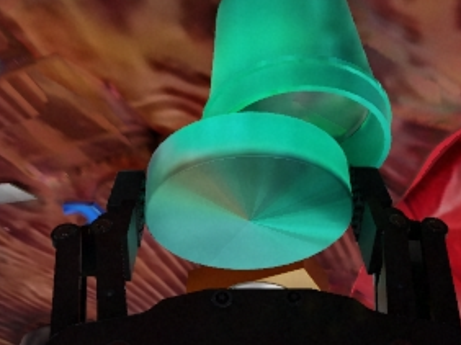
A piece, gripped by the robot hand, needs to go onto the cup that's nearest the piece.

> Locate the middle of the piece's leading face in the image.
[247, 179]

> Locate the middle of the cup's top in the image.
[299, 151]

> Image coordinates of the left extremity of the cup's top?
[207, 158]

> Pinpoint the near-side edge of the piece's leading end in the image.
[238, 112]

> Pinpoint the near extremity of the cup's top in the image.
[297, 85]

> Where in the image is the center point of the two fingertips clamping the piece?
[247, 182]

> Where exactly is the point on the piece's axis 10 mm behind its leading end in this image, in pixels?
[248, 205]

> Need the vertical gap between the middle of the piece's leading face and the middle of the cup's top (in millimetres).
4

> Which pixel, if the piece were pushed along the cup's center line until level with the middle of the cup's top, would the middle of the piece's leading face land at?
[247, 170]

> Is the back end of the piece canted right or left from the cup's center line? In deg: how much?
0°

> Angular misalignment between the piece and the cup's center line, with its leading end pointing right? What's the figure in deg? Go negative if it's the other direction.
0

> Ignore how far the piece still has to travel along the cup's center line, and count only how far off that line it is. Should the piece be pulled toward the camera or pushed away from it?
pulled

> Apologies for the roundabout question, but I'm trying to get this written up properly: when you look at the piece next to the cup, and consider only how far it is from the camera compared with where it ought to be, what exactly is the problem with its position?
It's too far from the camera
